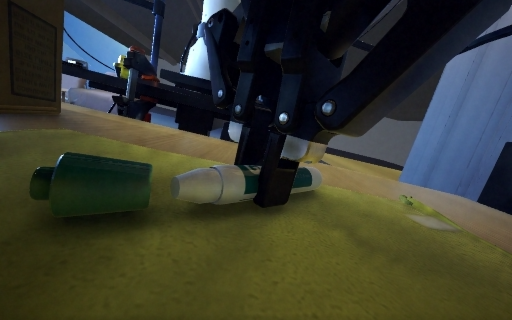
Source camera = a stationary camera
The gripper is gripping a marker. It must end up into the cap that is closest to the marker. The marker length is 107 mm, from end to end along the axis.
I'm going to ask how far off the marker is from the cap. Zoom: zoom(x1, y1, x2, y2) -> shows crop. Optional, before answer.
zoom(80, 60, 290, 270)
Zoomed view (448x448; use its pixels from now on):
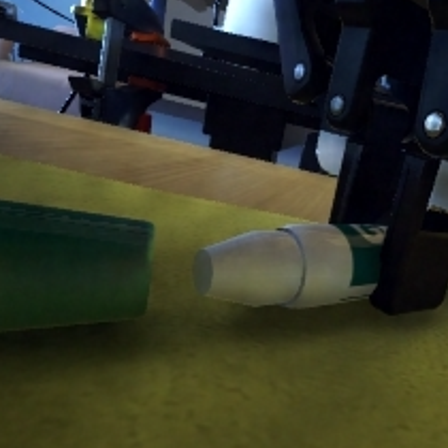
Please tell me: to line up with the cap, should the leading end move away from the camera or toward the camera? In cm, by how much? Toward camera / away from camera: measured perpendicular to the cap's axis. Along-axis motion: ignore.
Can't tell exactly from this view: probably between 1.30 cm toward and 0.70 cm away. A closer look or another angle would help.
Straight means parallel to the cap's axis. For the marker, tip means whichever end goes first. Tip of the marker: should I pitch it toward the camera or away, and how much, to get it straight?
Away, 14°
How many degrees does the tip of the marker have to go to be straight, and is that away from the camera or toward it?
14°, away from the camera
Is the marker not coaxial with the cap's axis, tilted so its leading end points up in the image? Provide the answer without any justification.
no
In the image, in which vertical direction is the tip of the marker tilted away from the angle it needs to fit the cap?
Down
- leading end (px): (202, 271)
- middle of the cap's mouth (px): (148, 269)
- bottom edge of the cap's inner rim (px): (143, 314)
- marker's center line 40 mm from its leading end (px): (364, 261)
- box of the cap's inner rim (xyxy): [142, 226, 154, 313]
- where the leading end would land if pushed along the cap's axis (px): (148, 270)
